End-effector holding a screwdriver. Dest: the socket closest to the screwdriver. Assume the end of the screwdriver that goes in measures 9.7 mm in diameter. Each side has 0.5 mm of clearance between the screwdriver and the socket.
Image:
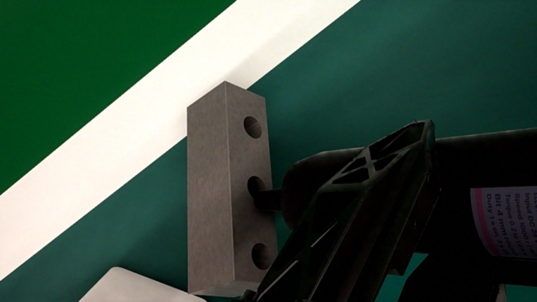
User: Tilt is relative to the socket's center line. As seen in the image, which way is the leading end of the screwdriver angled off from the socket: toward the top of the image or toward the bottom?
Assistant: top
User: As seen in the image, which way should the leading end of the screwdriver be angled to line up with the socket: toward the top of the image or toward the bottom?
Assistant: bottom
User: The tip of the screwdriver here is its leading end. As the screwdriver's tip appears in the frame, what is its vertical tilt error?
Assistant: Tip tilted up
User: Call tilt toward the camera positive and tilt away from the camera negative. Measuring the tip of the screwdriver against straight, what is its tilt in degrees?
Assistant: -8°
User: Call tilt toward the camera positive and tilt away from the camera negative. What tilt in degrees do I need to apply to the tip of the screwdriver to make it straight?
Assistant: +8°
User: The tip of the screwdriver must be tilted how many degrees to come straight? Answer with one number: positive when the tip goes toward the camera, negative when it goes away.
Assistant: +8°
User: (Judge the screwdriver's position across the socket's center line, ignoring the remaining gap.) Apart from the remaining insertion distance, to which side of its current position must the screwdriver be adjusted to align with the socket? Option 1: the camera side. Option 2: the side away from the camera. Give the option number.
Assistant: 2
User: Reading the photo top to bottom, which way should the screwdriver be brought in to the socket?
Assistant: Toward the top
